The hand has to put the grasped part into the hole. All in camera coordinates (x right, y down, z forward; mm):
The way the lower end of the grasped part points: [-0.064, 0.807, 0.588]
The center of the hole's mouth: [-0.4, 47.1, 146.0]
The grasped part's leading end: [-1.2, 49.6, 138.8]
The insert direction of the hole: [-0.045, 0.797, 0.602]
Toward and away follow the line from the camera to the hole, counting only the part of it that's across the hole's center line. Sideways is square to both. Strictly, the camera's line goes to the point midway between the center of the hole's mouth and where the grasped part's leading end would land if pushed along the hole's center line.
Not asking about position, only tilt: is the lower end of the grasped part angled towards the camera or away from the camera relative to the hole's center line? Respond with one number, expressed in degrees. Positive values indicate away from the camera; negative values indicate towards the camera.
-1

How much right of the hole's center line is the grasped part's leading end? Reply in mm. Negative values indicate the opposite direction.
-0.4

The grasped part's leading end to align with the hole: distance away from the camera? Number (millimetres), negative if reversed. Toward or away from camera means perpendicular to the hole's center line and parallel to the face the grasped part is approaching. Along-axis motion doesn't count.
+7.3

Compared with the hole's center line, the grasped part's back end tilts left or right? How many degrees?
right, 1°
